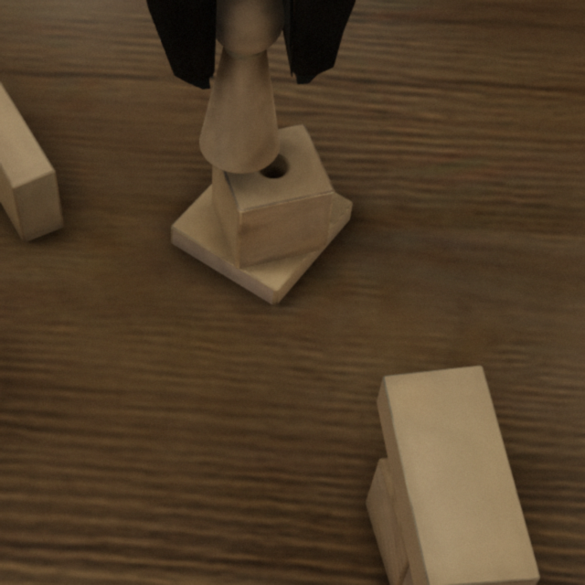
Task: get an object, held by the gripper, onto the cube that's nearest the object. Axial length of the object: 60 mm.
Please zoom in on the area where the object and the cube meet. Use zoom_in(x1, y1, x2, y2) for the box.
zoom_in(90, 0, 400, 310)
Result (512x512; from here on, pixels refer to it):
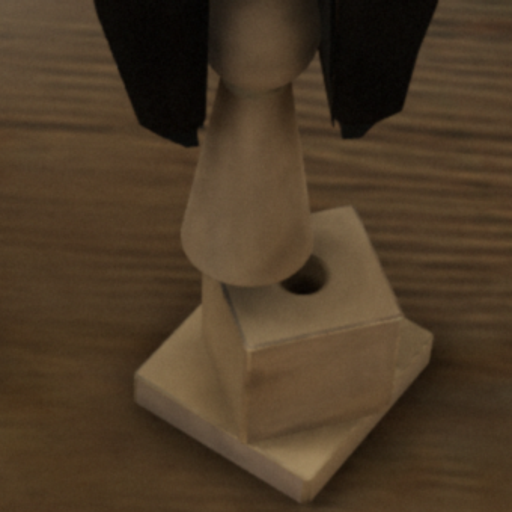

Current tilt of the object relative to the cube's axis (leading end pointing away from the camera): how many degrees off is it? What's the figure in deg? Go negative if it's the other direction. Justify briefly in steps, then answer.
If it were straight, the object would be seen about 42° from end-on
It's seen about 43° from end-on
Its back end leans 43 - 42 = 1° away from the camera, so its leading end points toward the camera
Answer: -1

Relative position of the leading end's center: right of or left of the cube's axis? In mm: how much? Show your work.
Leading end at (247,238), cube at (302,274)
Gap along the axis ≈ 8.4 mm
Pushed straight on, it lands at (245,269)
Its miss has a component of 56.7 px left
Scale that way ≈ 5.34 px/mm
Offset = 56.7 / 5.34 = 10.6 mm
Answer: 10.6 mm left

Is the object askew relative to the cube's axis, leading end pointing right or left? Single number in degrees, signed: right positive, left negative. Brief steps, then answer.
Leading end at (247,238)
50 mm back along its center line: (258,26)
If it were straight, that would be at (255,30)
The difference has a component of 2.9 px right
At about 6.17 px/mm, that's 2.9 / 6.17 = 0.5 mm
Its back end leans asin(0.5 / 50) = 1° that way, so its leading end points left
Answer: -1

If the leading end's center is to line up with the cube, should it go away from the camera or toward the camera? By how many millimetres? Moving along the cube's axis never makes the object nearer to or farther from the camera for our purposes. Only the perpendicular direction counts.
0.4 mm toward

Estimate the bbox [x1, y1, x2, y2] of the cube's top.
[200, 202, 406, 351]

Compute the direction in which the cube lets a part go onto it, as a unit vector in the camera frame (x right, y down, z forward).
[-0.07, 0.57, 0.82]

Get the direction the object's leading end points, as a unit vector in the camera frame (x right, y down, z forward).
[-0.08, 0.58, 0.81]

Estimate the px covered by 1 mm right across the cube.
5.3

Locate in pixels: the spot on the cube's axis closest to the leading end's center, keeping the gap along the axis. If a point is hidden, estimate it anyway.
(304,244)

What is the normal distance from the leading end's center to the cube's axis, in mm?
10.6
